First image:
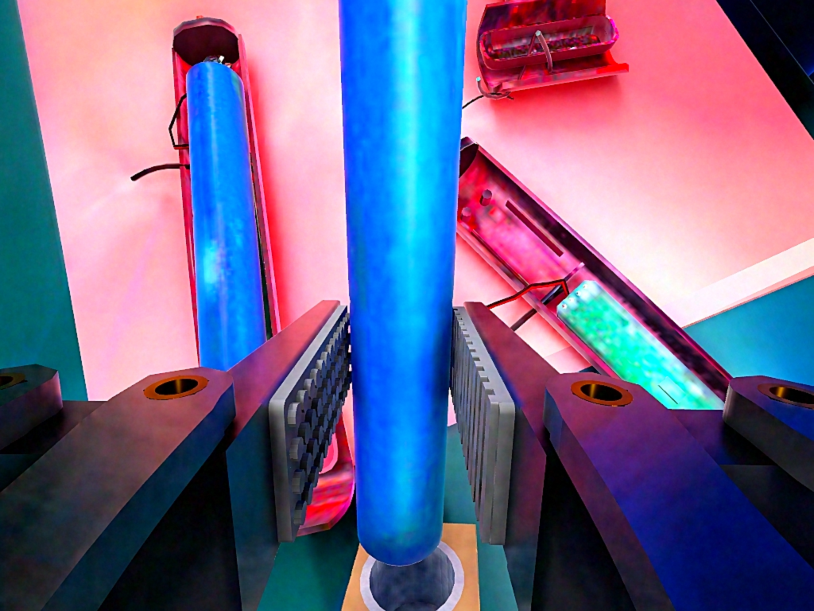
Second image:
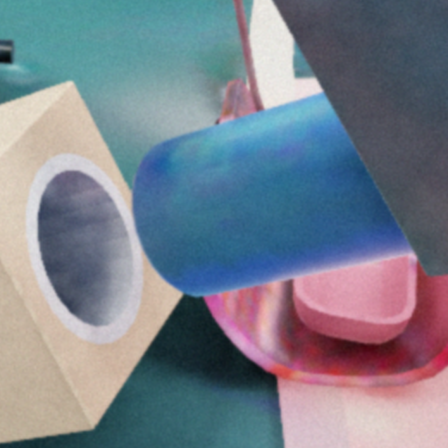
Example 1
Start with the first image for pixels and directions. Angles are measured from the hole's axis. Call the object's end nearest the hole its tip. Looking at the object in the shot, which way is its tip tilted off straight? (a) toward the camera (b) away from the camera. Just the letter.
b
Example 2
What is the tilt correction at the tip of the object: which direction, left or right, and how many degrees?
Right, 4.2°
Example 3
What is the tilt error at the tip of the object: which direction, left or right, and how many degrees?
Left, 4.2°
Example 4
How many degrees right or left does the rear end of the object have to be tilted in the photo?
4.2° left.
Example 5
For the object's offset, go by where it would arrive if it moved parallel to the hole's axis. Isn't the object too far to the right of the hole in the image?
No
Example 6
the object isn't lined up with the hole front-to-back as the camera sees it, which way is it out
back, away from the camera
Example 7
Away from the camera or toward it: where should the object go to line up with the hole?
Toward it
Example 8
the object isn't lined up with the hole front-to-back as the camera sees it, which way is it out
back, away from the camera
